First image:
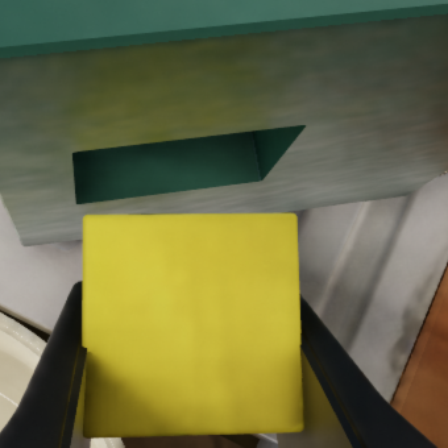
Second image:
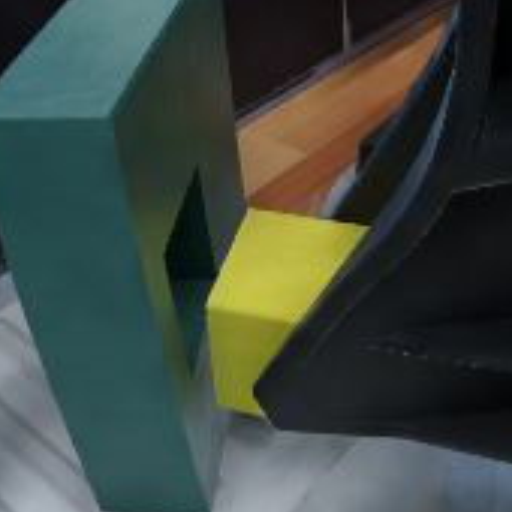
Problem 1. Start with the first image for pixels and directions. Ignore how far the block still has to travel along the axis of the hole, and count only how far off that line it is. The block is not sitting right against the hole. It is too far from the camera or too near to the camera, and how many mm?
Too far from the camera, by 10.2 mm.
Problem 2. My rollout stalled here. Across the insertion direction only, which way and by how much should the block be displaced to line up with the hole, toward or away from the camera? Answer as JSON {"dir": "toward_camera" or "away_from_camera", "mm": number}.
{"dir": "toward_camera", "mm": 10.2}
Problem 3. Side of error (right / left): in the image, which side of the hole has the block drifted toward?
Left
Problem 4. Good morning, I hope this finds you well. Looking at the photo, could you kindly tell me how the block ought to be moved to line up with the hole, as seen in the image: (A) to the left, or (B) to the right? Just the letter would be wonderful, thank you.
B
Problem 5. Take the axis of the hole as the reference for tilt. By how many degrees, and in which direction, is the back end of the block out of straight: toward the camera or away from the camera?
4°, away from the camera
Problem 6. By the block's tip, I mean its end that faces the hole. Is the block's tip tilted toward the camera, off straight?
Yes.
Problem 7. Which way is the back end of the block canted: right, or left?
It's canted left.
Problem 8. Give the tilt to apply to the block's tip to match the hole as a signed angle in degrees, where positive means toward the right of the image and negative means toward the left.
-8°
